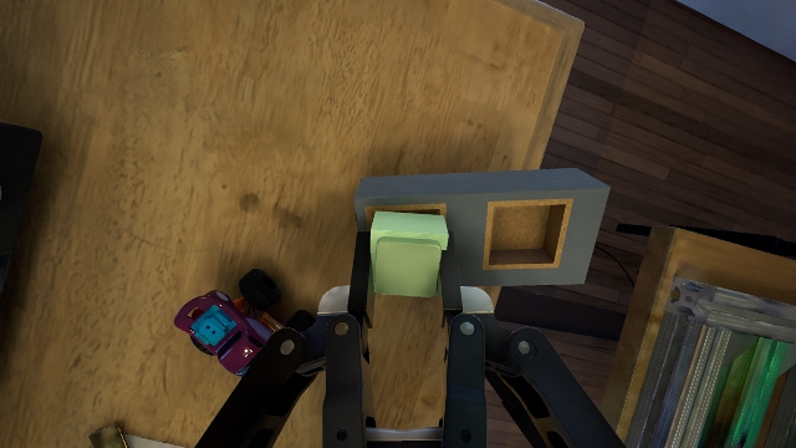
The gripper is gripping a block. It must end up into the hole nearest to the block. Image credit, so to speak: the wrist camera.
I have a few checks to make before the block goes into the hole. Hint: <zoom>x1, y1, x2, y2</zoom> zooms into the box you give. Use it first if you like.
<zoom>350, 160, 500, 310</zoom>
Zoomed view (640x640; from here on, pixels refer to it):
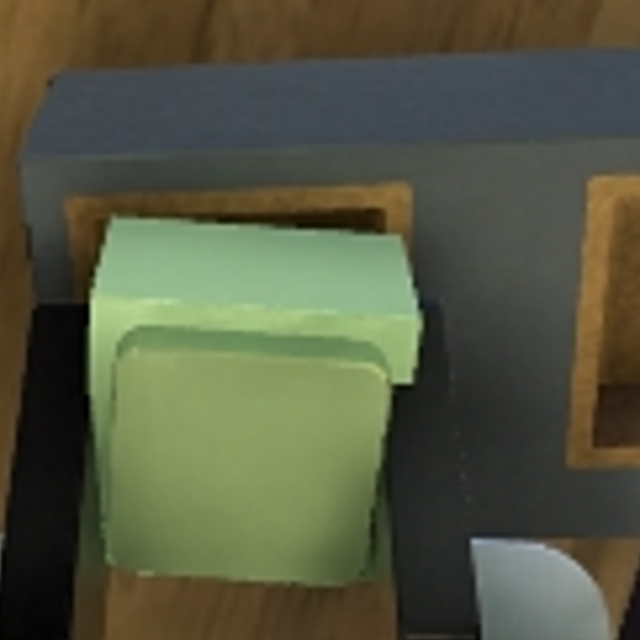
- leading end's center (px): [246, 351]
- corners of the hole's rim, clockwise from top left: [92, 219], [385, 207], [383, 453], [117, 460]
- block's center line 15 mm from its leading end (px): [245, 424]
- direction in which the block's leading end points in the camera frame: [0.04, -0.44, 0.90]
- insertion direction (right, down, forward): [0.03, -0.45, 0.89]
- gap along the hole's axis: 2.8 mm
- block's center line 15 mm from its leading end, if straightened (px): [245, 425]
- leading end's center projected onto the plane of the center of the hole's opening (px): [246, 339]
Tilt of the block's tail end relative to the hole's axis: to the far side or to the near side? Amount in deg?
0 degrees
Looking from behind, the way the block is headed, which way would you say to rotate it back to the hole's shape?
Counterclockwise.
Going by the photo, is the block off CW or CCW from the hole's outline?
It's off 6° CW.
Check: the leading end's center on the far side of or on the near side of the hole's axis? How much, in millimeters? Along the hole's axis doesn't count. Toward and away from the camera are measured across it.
0.2 mm to the near side
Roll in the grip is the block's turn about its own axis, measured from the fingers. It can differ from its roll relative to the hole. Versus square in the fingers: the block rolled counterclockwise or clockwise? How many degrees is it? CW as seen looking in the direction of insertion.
6 degrees clockwise
